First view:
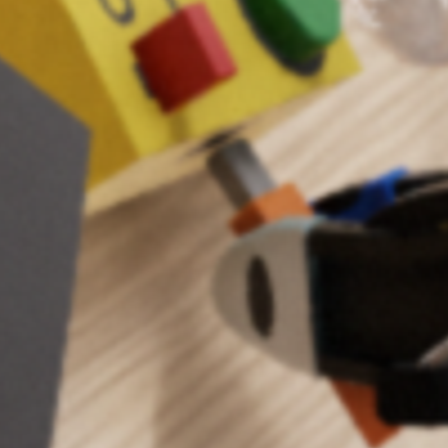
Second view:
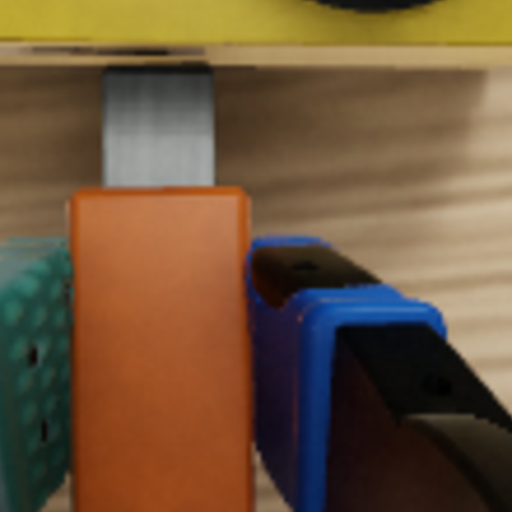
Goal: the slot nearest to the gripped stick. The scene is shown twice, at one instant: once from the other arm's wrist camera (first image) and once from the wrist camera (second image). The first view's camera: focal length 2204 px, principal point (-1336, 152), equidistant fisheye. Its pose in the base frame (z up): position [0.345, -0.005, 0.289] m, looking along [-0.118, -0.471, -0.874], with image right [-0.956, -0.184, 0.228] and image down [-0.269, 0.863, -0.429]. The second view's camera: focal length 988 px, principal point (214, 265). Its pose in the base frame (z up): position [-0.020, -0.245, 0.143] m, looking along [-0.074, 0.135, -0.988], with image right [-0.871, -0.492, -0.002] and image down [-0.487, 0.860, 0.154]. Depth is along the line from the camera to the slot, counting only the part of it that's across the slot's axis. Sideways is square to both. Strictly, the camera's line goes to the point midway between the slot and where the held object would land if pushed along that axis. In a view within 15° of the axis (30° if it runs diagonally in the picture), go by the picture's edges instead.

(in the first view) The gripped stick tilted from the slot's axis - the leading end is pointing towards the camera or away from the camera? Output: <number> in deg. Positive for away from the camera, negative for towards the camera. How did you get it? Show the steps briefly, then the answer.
If it were straight, the gripped stick would be seen about 86° from end-on
It's seen about 82° from end-on
Its rear end leans 86 - 82 = 4° towards the camera, so its leading end points away from the camera
=> 4
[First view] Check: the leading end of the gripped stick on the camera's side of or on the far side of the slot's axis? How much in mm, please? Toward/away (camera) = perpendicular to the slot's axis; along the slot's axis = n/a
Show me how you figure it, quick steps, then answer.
The first view: leading end at (222, 147), slot at (216, 140)
The second view: leading end at (159, 66), slot at (95, 51)
Let g be the gap along the axis, d the offset away from the first view's camera, and s the offset to the right in the first view
s ≈ 0.7 mm
In the first view it looks 2.0 mm out along the axis: 1.0 g + 0.08 d = 2.0
In the second view it looks 7.1 mm across the axis (right is positive): 0.91 d + 0.41 s = 7.1
Solving: g = 1.4 mm, d = 7.5 mm
=> 7.5 mm to the far side
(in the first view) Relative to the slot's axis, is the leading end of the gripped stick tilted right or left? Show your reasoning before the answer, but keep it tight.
Leading end at (222, 147)
50 mm back along its center line: (350, 341)
If it were straight, that would be at (320, 361)
The difference has a component of 35.5 px right
At about 4.54 px/mm, that's 35.5 / 4.54 = 7.8 mm
Its rear end leans asin(7.8 / 50) = 9° that way, so its leading end points left
=> left
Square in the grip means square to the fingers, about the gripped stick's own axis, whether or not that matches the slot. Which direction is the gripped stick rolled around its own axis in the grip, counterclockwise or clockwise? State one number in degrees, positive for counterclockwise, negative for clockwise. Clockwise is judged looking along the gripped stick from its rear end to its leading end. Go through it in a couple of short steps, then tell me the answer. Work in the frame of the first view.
Across its leading end, its midline runs from (214, 155) to (230, 140)
Square in the fingers, that would run from (214, 155) to (230, 140)
So it's rolled about 0°
=> 0
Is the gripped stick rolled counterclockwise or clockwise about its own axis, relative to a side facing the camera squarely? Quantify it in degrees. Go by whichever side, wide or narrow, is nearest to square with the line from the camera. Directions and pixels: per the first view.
Can't tell exactly from this view: probably between 3 degrees clockwise and 35 degrees counterclockwise. I'd look again from closer, or from another side.
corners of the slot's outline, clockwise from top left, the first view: (187, 155), (212, 139), (244, 126), (219, 142)
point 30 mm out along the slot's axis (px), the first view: (276, 270)
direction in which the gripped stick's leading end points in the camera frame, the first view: [-0.36, -0.79, 0.49]
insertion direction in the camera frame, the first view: [-0.30, -0.88, 0.36]
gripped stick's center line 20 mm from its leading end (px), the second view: (161, 242)
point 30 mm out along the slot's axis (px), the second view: (98, 319)
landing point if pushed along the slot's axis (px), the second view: (159, 53)
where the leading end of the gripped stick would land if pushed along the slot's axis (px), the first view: (219, 141)
